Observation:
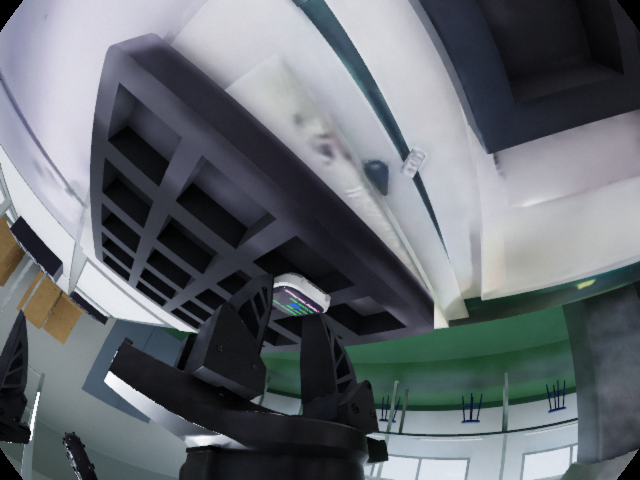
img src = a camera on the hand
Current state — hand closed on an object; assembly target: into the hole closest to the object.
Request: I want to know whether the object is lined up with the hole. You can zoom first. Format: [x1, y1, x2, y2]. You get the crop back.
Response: [220, 190, 430, 400]
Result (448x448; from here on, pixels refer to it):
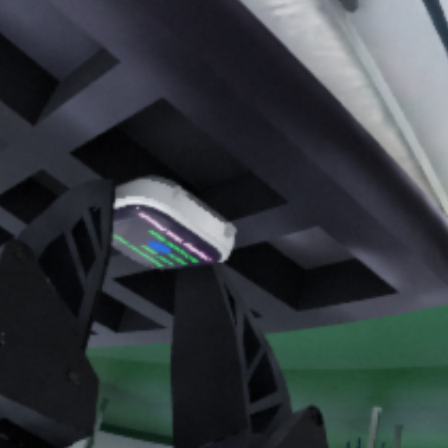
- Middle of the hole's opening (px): [174, 177]
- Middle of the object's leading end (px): [162, 209]
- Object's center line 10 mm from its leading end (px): [150, 236]
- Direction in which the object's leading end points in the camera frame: [0.31, -0.75, 0.58]
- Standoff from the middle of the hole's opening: 14.8 mm
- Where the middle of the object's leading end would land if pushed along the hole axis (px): [175, 172]

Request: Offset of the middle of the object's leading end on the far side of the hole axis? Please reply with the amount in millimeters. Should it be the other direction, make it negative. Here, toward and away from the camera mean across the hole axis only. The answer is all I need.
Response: -3.5

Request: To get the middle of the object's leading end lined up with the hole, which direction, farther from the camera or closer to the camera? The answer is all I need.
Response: Farther

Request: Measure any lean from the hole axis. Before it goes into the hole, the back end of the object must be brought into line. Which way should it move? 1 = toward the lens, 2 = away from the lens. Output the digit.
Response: 1

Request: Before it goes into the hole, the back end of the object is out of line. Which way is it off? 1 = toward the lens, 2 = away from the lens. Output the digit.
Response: 2

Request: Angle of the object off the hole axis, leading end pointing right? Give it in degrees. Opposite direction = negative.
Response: 2

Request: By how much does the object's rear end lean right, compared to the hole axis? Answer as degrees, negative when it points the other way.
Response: -2
